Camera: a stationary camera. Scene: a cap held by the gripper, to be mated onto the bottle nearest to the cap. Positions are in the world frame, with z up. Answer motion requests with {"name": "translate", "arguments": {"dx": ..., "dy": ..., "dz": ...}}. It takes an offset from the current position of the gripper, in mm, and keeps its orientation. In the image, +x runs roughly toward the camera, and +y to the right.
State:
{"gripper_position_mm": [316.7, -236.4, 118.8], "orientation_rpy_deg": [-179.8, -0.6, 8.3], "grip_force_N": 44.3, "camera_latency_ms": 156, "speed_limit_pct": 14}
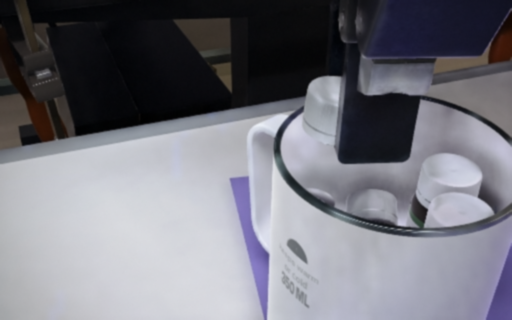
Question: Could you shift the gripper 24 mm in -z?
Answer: {"name": "translate", "arguments": {"dx": 0.0, "dy": 0.0, "dz": -24.0}}
